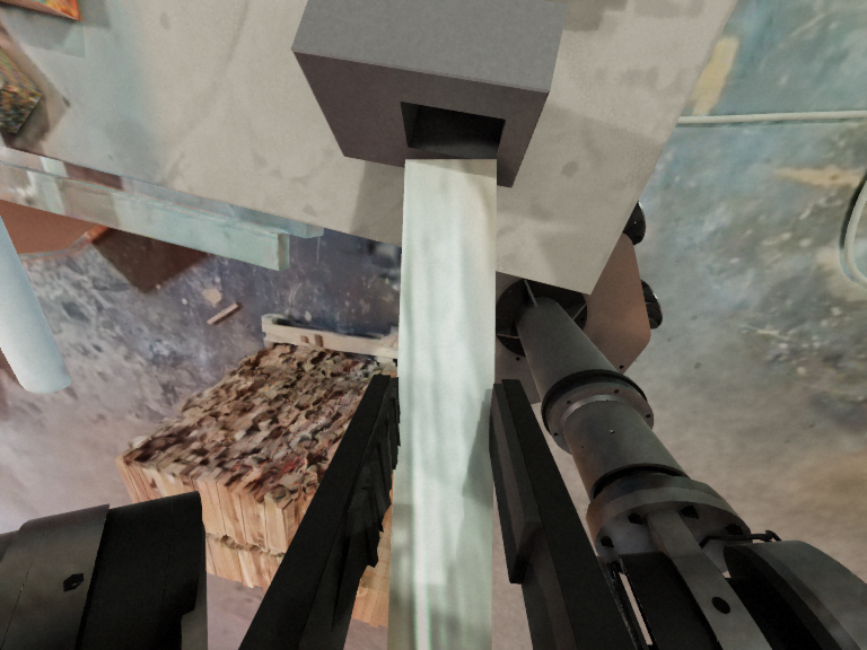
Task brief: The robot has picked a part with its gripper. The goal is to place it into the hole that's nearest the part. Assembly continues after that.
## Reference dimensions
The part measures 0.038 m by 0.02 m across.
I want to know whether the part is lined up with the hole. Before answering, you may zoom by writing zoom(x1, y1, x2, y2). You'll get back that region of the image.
zoom(120, 0, 630, 510)
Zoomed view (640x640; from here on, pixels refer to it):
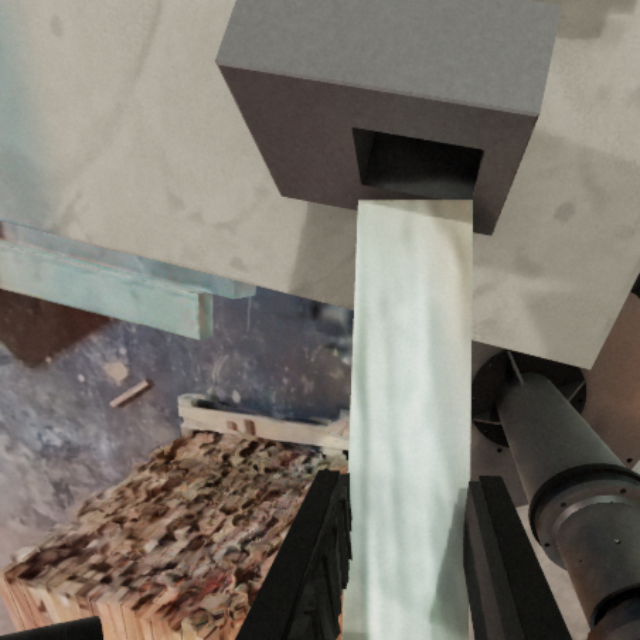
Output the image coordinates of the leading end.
[414, 218]
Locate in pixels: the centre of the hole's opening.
[416, 169]
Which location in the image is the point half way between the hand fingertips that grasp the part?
[407, 513]
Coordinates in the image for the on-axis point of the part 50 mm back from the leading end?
[411, 355]
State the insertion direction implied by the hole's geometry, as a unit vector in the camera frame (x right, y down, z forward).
[0.23, -0.97, 0.12]
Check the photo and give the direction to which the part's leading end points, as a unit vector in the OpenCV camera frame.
[0.03, -1.00, 0.07]
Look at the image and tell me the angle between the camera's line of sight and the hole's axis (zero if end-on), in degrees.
48°
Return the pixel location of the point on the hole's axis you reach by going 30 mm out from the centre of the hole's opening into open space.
[394, 256]
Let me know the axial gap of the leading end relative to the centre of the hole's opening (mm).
4.5 mm
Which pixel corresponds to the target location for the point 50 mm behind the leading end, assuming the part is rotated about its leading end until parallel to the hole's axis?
[382, 350]
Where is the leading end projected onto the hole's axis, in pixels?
[413, 181]
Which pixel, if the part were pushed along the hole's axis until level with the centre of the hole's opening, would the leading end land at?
[417, 207]
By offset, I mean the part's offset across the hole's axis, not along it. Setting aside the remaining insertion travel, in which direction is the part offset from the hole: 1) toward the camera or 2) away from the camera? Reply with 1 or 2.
2
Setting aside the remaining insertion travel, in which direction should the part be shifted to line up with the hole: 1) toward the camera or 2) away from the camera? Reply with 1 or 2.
1
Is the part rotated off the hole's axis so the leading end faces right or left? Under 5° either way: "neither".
Left
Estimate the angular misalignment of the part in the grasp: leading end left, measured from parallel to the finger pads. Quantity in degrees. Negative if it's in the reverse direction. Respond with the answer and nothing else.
0
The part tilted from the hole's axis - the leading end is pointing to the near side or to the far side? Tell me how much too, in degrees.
Near side, 2°
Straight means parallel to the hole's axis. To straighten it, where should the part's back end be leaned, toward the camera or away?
It should be leaned toward the camera.
